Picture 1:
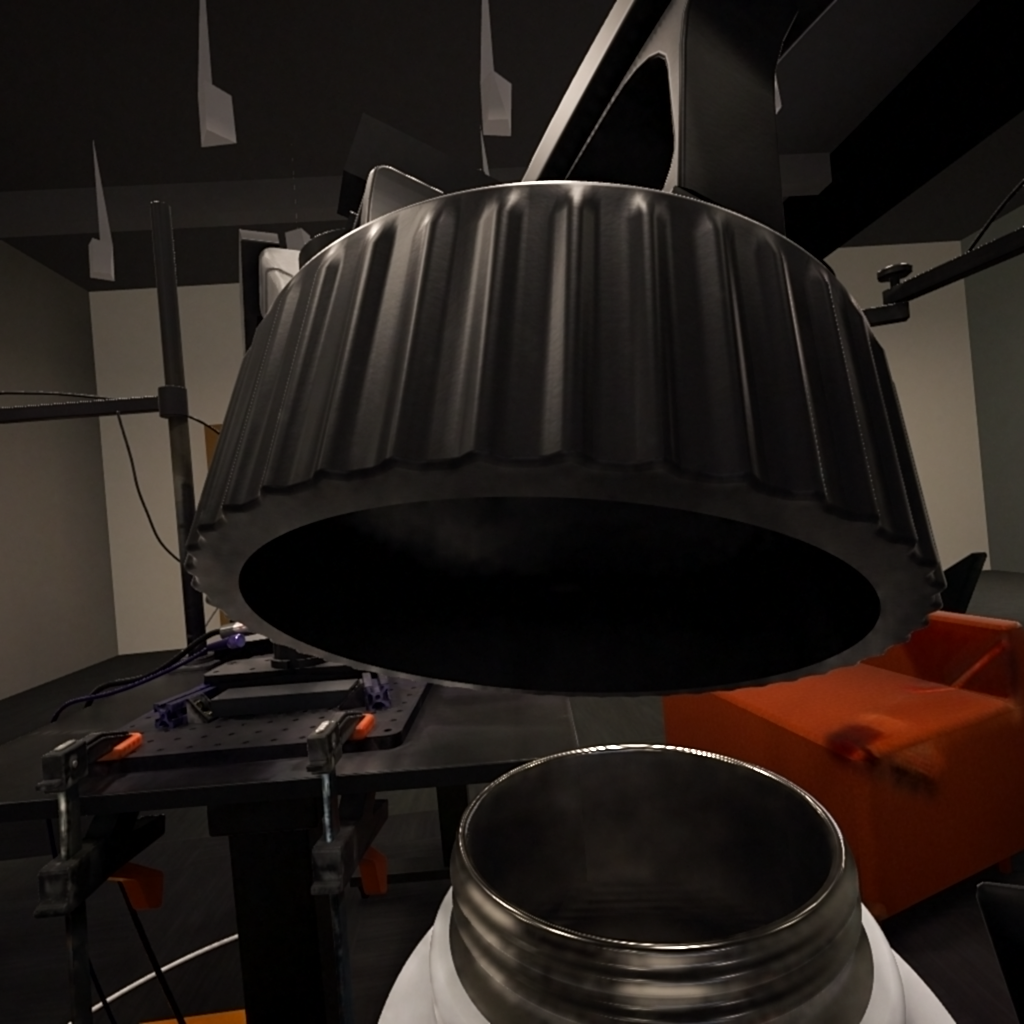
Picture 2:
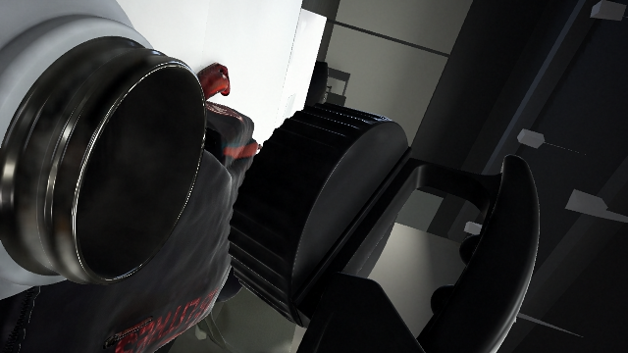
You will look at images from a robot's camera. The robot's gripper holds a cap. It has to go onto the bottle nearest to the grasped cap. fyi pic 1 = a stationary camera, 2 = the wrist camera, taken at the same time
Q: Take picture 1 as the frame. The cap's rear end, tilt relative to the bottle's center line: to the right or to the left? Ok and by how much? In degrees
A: Right, 4°
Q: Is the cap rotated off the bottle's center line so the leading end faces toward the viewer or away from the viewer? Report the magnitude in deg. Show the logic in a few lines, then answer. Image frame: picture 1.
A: If it were straight, the cap would be seen about 78° from end-on
It's seen about 105° from end-on
Its rear end leans 105 - 78 = 27° away from the viewer, so its leading end points toward the viewer
=> Toward, 27°
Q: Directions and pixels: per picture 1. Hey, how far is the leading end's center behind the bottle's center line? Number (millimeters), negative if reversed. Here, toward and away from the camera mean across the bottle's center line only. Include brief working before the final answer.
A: Picture 1: leading end at [547, 636], bottle at [638, 814]
Picture 2: leading end at [302, 199], bottle at [158, 174]
Let g be the gap along the axis, d the offset away from picture 1's camera, and s the offset to the right in picture 1
s ≈ -9.5 mm
In picture 1 it looks 16.2 mm out along the axis: 0.89 g + 0.45 d + 0.02 s = 16.2
In picture 2 it looks 46.4 mm out along the axis: 0.91 g - 0.37 d - 0.19 s = 46.4
Solving: g = 35.4 mm, d = -33.5 mm
=> -33.5
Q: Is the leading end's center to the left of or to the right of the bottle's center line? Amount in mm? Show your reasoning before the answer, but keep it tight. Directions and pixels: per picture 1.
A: Leading end at [547, 636], bottle at [638, 814]
Gap along the axis ≈ 35.4 mm
Pushed straight on, it lands at [573, 981]
Its miss has a component of 74.2 px to the left
Scale that way ≈ 7.79 px/mm
Offset = 74.2 / 7.79 = 9.5 mm
=> Left, 9.5 mm
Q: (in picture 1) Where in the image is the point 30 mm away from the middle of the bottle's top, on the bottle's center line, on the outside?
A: [623, 623]
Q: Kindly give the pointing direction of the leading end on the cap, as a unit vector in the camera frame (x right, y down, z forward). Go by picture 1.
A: [-0.06, 0.89, -0.46]
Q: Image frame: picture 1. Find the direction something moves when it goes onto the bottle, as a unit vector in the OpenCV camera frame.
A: [0.08, 1.00, -0.01]
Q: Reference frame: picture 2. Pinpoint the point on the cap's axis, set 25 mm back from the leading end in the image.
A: [365, 229]
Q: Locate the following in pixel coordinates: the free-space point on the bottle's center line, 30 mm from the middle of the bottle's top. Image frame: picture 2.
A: [269, 208]
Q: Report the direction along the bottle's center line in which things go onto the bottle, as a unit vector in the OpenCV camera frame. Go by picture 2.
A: [-0.96, -0.29, 0.05]
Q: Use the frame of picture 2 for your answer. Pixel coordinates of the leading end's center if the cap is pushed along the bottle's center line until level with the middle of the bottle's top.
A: [206, 170]
